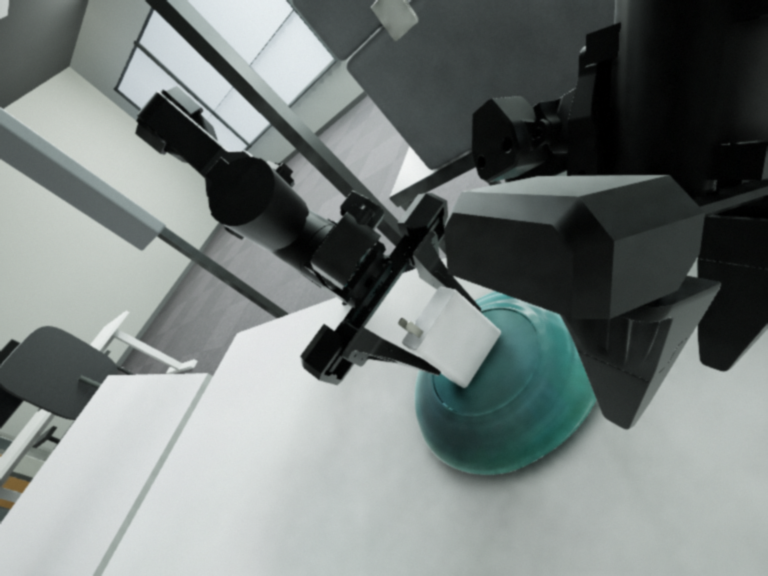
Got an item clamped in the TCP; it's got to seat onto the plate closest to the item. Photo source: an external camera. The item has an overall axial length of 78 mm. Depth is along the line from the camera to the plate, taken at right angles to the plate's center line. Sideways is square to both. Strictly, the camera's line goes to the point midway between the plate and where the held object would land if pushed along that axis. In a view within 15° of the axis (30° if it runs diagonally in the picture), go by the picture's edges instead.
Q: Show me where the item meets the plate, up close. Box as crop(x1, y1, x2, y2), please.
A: crop(380, 240, 600, 460)
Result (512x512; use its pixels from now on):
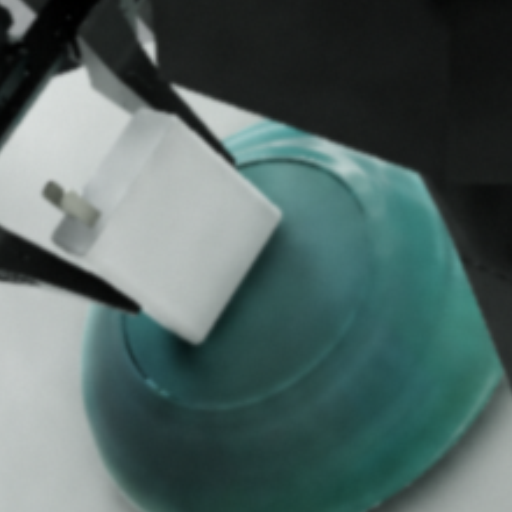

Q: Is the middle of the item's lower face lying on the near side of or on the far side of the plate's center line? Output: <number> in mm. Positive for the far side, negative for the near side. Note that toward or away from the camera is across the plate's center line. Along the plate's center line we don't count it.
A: 5.8

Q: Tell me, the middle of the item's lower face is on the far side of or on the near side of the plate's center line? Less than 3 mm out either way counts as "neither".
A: far side

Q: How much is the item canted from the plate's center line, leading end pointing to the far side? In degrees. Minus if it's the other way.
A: -5

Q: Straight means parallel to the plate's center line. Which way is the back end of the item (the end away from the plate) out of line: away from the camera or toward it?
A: Away from the camera

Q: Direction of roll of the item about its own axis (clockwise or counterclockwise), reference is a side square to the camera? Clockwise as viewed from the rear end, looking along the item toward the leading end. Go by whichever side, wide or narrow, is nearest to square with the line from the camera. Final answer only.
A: counterclockwise

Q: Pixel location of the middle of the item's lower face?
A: (221, 269)

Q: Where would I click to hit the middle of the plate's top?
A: (235, 277)

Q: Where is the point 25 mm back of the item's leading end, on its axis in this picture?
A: (179, 234)

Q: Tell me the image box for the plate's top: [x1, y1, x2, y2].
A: [112, 150, 385, 427]

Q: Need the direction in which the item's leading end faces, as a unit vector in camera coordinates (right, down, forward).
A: [0.71, 0.58, 0.41]

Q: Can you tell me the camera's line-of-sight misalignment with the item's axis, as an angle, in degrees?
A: 50

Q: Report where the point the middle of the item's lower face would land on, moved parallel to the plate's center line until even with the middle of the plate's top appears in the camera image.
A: (224, 272)
